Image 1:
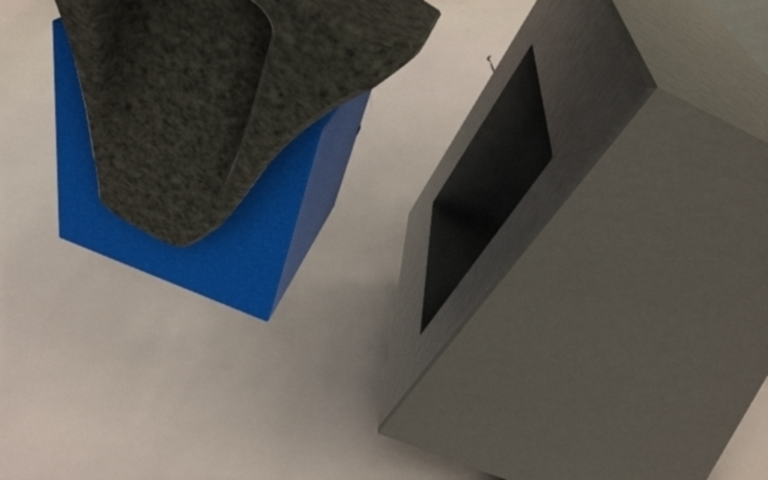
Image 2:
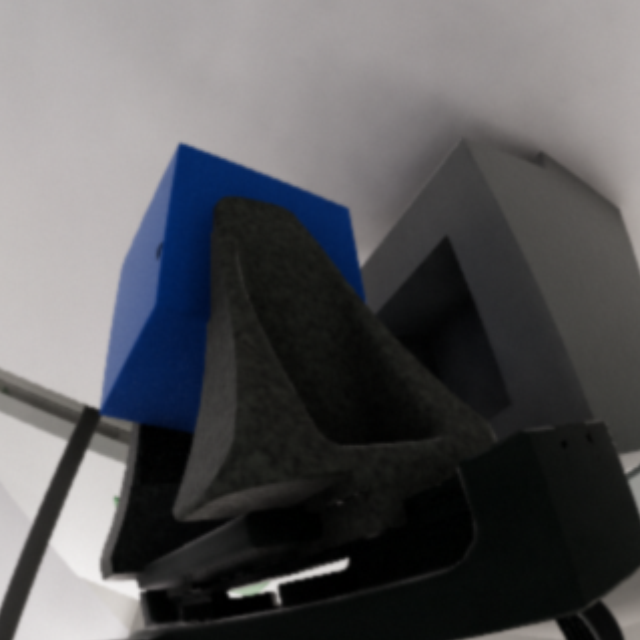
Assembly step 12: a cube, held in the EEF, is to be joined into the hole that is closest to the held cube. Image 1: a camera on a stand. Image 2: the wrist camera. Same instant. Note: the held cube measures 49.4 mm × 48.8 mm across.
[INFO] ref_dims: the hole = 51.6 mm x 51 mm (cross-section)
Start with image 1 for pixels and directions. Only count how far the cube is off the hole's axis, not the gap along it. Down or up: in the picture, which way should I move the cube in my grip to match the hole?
up
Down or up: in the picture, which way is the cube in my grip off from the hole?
down
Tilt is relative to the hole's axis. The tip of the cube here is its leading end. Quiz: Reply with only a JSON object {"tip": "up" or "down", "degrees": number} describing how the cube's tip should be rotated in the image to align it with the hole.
{"tip": "down", "degrees": 1.6}
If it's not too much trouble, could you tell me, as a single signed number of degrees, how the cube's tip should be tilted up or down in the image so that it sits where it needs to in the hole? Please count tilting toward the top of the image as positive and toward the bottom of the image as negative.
-1.6°
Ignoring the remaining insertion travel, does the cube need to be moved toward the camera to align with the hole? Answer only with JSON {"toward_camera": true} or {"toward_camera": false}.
{"toward_camera": true}
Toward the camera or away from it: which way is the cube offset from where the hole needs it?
Away
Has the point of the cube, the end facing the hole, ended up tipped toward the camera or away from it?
Toward the camera
